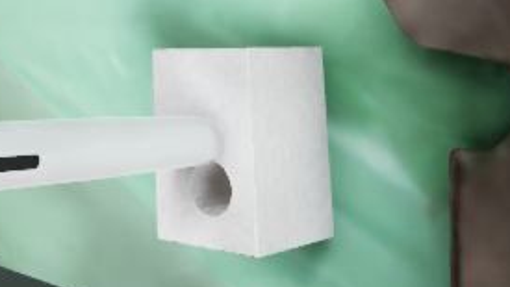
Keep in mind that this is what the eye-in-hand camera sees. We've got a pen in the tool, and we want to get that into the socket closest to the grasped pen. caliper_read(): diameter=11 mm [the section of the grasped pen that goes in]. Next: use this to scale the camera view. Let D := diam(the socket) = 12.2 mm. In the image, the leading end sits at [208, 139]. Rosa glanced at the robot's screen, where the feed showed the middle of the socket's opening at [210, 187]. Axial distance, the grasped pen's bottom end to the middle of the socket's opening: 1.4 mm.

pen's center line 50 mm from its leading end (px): [50, 151]
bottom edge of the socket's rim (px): [215, 216]
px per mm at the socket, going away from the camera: 3.3
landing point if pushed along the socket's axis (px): [212, 138]
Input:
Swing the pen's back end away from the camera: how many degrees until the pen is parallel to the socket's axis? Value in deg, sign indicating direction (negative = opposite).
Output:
2
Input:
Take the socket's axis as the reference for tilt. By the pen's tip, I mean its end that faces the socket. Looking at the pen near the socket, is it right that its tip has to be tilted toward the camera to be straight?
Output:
Yes
